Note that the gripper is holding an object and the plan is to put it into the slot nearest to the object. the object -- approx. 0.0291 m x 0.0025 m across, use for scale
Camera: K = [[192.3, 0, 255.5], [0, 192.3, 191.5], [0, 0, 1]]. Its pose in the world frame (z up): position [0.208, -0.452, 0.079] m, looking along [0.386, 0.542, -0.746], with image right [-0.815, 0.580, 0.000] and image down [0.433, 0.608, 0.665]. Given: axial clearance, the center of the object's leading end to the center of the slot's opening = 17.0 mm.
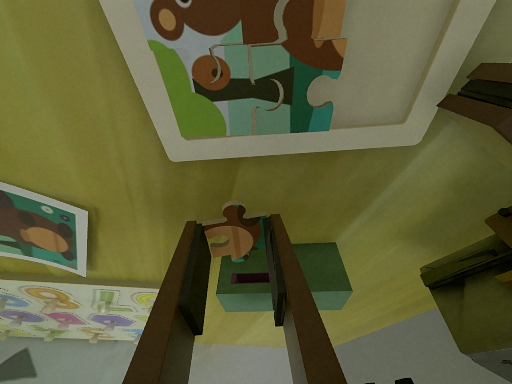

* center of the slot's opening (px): [261, 277]
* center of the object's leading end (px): [240, 259]
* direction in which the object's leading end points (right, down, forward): [0.01, 0.72, 0.69]
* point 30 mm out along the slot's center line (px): [257, 252]
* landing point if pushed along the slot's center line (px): [244, 273]
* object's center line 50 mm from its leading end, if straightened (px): [225, 199]

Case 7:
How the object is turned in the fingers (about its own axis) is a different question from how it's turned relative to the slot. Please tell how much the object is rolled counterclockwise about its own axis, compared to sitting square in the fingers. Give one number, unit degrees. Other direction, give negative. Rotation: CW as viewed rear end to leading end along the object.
6

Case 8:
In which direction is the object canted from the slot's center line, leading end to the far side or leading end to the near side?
far side

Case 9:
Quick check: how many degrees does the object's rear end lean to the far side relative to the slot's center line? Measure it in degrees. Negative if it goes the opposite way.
-3

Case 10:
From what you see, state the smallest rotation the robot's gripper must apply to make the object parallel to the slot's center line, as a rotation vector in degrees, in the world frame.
[2, -1, 4]

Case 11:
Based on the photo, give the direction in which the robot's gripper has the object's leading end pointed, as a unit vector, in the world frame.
[0.57, 0.82, -0.04]

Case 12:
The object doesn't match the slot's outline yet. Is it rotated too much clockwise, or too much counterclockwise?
It's rotated too much counterclockwise.

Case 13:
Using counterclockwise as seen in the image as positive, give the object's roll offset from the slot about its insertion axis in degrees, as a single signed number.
12

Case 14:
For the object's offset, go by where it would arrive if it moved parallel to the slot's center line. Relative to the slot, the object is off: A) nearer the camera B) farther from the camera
B

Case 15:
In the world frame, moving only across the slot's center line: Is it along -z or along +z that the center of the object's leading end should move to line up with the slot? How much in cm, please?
+z, 0.34 cm

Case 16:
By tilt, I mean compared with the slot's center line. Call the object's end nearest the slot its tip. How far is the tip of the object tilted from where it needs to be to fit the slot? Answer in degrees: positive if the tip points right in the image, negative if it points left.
-3°

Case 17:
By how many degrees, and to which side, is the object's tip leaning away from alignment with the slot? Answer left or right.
3 degrees, left
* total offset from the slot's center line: 1.16 cm
